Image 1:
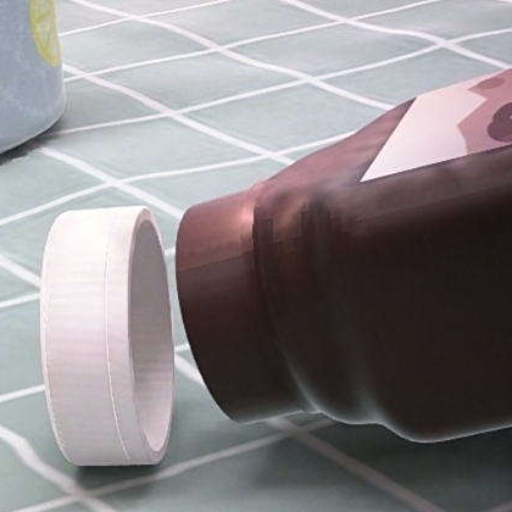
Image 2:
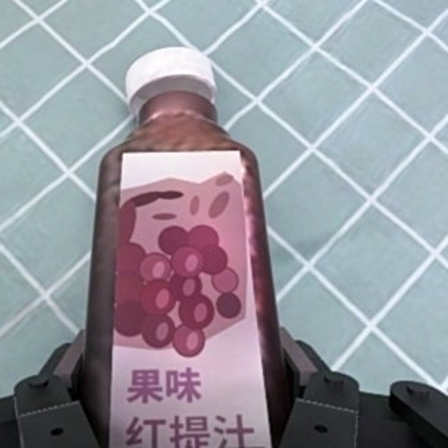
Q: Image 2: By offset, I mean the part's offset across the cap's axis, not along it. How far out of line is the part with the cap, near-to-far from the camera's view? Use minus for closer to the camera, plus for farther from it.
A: -2.9 mm

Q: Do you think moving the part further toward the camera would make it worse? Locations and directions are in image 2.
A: Yes

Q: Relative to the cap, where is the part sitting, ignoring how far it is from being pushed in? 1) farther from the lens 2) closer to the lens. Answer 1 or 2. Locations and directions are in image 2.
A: 2

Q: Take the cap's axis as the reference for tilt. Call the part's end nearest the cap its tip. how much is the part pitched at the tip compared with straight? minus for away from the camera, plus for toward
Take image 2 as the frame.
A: -15°

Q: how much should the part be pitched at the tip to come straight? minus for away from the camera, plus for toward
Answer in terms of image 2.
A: +15°

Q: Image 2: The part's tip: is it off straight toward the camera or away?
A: Away, by 15°.

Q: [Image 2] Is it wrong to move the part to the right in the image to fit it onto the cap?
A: Yes

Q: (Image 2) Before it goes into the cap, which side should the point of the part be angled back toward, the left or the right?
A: It should be angled back toward the left.

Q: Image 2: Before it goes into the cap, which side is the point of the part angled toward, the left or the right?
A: It's angled toward the right.
